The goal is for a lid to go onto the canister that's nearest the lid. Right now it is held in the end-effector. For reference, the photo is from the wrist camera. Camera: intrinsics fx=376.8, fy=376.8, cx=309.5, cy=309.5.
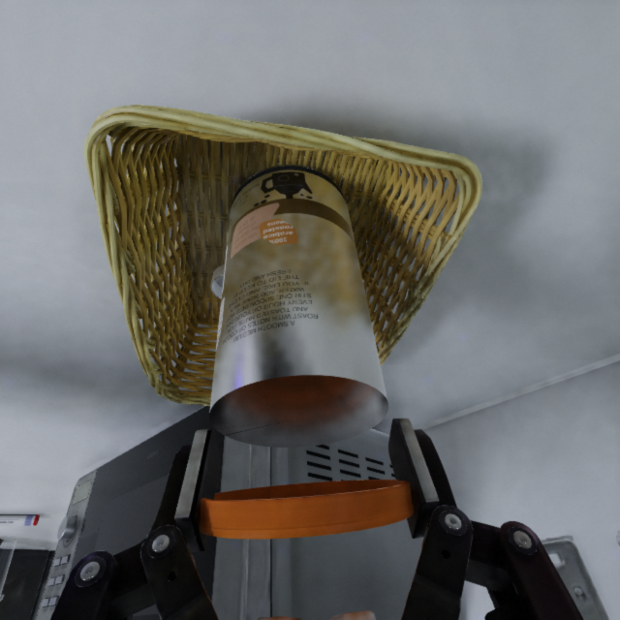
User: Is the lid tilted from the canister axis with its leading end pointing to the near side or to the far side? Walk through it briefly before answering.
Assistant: Leading end at (305, 488)
10 mm back along its center line: (307, 518)
If it were straight, that would be at (307, 518)
The difference has a component of 1.4 px to the far side
At about 0.51 px/mm, that's 1.4 / 0.51 = 2.7 mm
Its back end leans asin(2.7 / 10) = 16° that way, so its leading end points to the near side
Answer: Near side
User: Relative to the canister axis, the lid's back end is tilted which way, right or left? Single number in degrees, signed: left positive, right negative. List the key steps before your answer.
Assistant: Leading end at (305, 488)
10 mm back along its center line: (307, 518)
If it were straight, that would be at (307, 518)
The difference has a component of 0.2 px right
At about 2.77 px/mm, that's 0.2 / 2.77 = 0.1 mm
Its back end leans asin(0.1 / 10) = 1° that way, so its leading end points left
Answer: -1
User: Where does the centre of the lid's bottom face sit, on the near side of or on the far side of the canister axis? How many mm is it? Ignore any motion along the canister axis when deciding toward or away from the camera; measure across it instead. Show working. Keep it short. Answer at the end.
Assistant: Leading end at (305, 488), canister at (300, 417)
Gap along the axis ≈ 26.0 mm
Pushed straight on, it lands at (302, 421)
Its miss has a component of 3.4 px to the far side
Scale that way ≈ 0.94 px/mm
Offset = 3.4 / 0.94 = 3.6 mm
Answer: 3.6 mm to the far side
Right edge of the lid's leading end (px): (405, 480)
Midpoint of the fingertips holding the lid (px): (302, 421)
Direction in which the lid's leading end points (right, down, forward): [-0.07, -0.93, 0.37]
